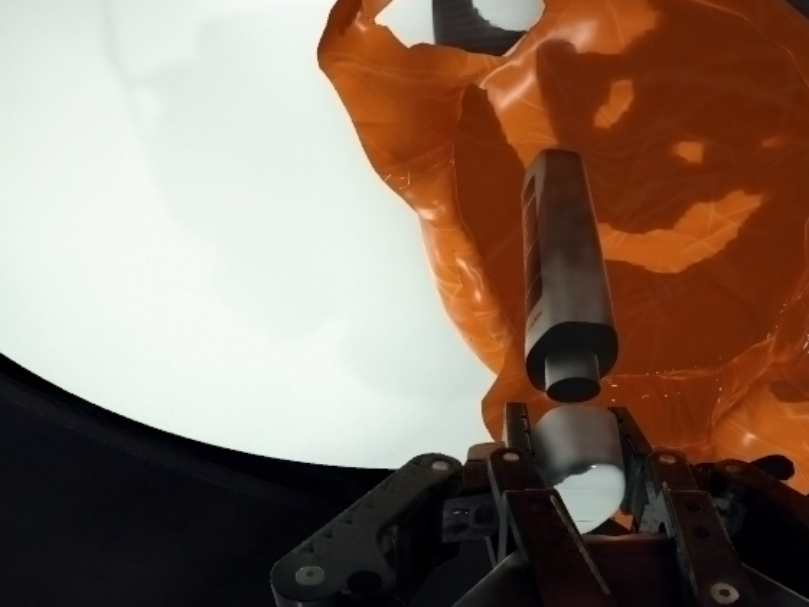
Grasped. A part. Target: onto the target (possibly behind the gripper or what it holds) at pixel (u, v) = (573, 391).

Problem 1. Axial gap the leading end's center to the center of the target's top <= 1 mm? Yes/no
No
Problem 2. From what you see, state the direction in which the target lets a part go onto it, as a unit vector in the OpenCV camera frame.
[0.02, -0.85, 0.53]
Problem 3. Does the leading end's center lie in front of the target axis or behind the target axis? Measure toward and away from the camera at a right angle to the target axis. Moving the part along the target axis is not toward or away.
Behind
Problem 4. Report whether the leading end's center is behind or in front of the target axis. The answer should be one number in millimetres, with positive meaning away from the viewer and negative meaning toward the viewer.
8.0
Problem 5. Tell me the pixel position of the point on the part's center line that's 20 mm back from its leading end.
(573, 502)
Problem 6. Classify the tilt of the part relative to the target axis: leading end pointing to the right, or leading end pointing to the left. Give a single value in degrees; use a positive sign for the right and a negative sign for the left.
-2
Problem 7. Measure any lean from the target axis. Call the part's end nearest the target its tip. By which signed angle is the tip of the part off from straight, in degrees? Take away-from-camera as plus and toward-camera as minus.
+13°
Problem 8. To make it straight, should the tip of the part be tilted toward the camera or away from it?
The tip should be tilted 13° toward the camera.
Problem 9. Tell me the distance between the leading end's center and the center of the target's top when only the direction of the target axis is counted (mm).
17.4 mm
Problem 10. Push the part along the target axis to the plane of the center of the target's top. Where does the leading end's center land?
(566, 403)
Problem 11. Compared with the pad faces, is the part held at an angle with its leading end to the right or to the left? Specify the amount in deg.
0°
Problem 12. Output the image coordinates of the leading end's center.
(568, 449)
